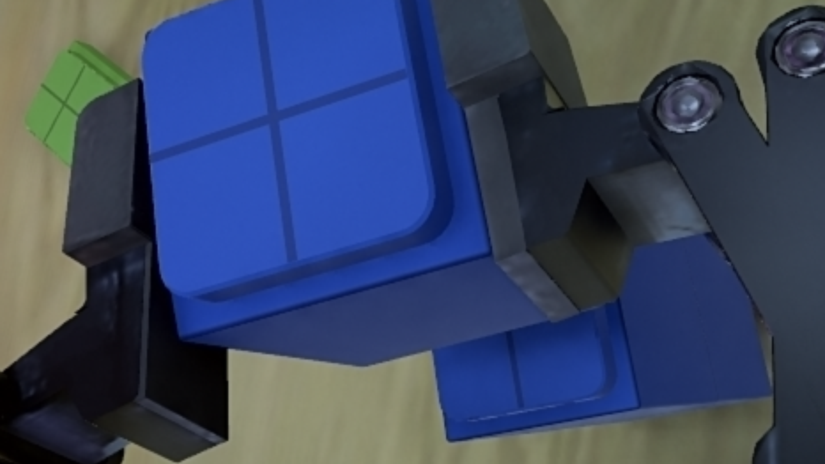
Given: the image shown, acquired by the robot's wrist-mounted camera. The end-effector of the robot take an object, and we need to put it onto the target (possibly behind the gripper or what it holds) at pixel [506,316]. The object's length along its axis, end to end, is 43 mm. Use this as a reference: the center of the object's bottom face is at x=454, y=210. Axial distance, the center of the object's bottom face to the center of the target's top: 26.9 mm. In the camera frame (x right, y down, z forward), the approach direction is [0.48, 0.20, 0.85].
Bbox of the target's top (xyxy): [414, 203, 609, 426]
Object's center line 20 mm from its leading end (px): x=385, y=175
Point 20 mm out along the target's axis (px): x=436, y=310
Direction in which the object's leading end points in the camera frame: [0.35, 0.27, 0.89]
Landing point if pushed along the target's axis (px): x=545, y=233
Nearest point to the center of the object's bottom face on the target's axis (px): x=408, y=307
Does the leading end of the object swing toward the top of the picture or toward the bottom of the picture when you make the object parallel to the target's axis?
Up
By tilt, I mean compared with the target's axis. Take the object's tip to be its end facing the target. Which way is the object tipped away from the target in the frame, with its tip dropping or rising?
dropping
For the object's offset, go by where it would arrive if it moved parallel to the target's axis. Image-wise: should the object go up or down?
Down
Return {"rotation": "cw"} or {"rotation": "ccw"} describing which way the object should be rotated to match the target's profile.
{"rotation": "cw"}
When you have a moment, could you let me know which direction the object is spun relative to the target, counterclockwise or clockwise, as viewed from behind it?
Counterclockwise
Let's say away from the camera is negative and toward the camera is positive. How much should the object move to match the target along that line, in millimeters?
-4.3 mm
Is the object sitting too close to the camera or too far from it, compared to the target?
Too close
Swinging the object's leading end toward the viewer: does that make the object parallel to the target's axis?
Yes
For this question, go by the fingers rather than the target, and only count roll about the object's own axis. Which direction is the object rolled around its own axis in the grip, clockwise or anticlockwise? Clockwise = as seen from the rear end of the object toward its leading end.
Clockwise
